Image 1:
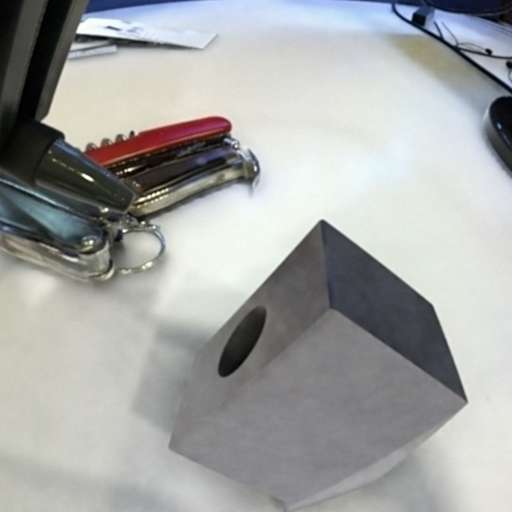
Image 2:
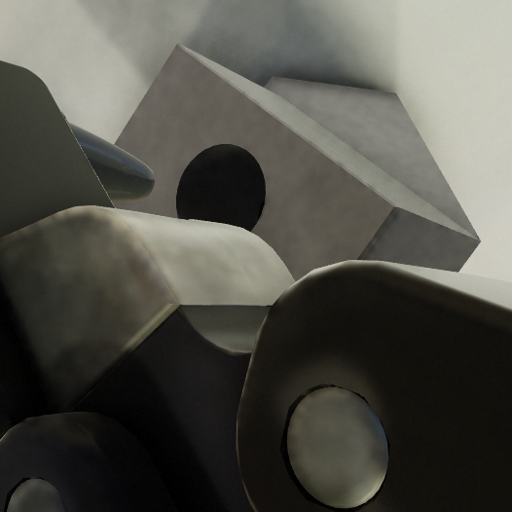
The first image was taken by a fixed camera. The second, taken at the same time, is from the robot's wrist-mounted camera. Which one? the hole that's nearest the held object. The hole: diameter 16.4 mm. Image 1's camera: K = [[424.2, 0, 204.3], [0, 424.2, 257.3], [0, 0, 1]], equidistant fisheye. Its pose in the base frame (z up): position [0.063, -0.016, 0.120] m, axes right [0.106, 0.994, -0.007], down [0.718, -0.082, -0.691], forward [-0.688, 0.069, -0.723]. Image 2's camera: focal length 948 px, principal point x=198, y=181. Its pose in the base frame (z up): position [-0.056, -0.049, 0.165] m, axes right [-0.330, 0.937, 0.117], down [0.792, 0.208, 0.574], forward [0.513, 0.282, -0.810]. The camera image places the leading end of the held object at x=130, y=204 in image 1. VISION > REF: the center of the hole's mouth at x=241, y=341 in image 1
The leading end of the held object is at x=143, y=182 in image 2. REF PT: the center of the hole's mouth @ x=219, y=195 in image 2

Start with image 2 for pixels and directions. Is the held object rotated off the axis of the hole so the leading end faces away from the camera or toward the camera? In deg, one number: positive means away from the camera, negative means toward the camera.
-4

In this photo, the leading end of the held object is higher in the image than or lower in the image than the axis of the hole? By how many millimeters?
lower, 1 mm

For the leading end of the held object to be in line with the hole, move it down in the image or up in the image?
up

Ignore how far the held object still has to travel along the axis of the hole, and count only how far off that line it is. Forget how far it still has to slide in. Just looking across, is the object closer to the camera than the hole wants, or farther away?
closer

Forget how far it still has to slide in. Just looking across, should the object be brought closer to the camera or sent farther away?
farther away
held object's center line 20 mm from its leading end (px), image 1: x=36, y=153
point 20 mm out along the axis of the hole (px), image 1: x=155, y=288
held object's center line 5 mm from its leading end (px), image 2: x=114, y=175
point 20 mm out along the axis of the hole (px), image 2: x=139, y=170
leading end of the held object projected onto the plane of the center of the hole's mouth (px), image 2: x=277, y=222
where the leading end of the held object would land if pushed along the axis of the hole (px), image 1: x=276, y=299

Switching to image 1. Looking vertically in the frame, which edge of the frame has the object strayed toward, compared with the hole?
The top edge

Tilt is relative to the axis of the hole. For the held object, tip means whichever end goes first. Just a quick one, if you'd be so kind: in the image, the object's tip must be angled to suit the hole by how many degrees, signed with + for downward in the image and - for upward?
+4°

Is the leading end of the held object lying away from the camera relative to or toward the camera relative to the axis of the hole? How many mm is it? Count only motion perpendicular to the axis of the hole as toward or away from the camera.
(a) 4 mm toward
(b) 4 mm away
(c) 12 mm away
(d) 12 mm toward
a
